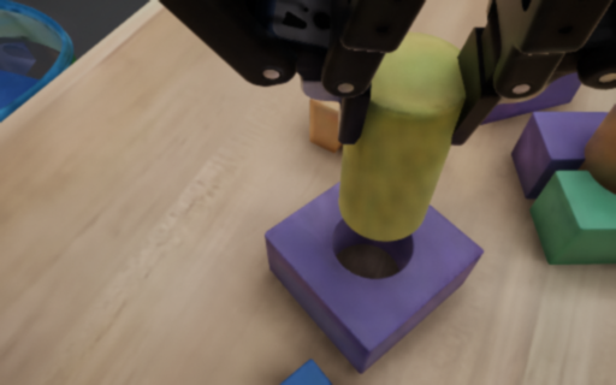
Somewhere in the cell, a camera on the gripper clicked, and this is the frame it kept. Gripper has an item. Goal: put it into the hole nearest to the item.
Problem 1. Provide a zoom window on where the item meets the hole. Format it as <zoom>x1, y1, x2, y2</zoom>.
<zoom>170, 0, 530, 360</zoom>
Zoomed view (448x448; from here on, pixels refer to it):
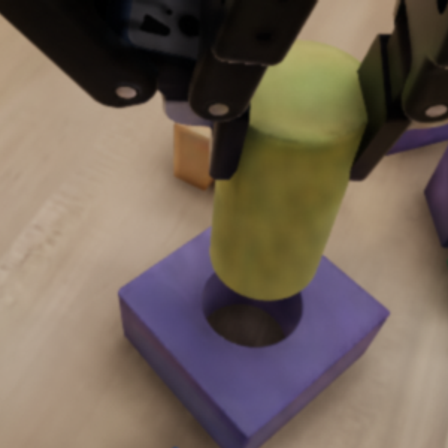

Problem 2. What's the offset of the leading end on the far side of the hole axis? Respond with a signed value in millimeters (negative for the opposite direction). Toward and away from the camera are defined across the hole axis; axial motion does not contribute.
+4.0

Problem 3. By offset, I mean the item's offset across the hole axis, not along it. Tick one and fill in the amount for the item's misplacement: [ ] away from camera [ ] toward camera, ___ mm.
Away from camera, 4.0 mm

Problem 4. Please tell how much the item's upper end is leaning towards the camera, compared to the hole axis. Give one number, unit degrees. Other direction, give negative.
+1

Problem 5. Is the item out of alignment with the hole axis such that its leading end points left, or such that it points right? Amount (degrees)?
0°

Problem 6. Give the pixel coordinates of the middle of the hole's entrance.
[251, 301]

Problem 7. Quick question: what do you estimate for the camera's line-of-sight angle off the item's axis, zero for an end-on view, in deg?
34

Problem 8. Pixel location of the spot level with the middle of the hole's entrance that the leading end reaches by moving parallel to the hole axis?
[254, 292]

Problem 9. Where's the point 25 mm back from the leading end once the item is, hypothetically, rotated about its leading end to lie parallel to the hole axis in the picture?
[273, 209]
